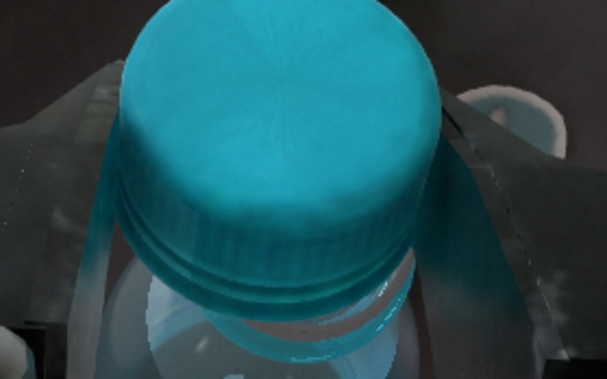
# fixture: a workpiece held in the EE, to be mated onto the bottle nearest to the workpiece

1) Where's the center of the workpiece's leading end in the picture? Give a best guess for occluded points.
(266, 181)
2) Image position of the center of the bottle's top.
(310, 210)
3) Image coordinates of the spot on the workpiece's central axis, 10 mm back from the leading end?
(275, 127)
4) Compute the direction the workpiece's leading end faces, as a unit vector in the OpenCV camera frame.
[-0.04, 0.57, 0.82]
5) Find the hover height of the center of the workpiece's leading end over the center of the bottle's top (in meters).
0.0136
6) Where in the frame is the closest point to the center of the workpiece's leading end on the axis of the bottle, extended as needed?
(324, 173)
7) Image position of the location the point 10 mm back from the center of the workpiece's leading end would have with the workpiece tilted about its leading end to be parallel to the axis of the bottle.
(273, 149)
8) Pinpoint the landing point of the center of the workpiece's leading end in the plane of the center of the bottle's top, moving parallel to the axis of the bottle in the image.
(258, 217)
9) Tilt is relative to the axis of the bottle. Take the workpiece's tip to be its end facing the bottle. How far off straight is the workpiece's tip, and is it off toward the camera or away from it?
14°, toward the camera
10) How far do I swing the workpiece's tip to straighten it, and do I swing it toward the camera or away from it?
14°, away from the camera
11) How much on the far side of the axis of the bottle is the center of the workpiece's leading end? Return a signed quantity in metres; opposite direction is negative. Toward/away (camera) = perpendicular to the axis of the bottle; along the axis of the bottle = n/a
-0.0027
